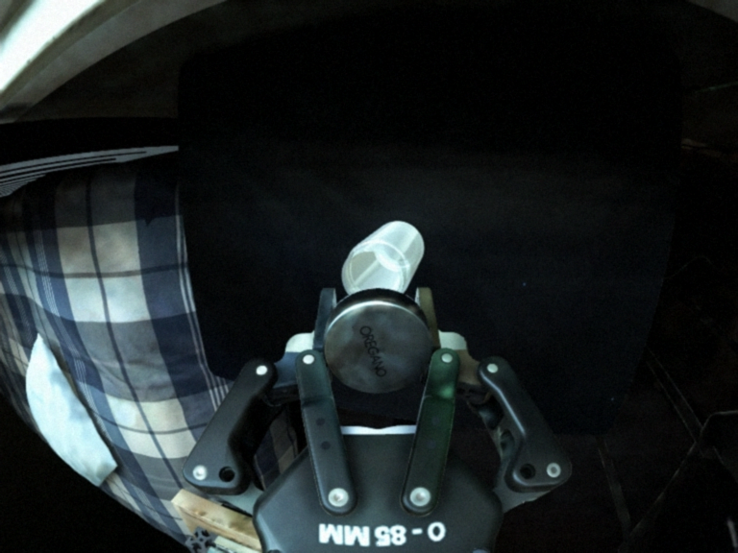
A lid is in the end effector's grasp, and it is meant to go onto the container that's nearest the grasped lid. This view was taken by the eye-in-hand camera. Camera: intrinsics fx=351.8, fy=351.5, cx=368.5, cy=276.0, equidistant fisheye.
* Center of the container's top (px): [371, 278]
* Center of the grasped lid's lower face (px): [377, 334]
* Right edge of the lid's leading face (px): [428, 333]
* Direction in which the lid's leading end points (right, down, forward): [0.00, -0.37, 0.93]
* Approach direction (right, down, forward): [0.26, -0.31, 0.91]
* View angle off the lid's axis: 31 degrees
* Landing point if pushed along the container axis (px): [403, 284]

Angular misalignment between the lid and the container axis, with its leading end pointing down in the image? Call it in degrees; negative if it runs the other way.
-2

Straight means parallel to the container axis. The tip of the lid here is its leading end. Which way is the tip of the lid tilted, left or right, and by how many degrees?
Left, 15 degrees

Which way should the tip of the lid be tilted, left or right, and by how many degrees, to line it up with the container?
Right, 15 degrees

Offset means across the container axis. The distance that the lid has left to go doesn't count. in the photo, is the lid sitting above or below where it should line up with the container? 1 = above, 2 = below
2

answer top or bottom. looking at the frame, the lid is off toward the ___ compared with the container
bottom
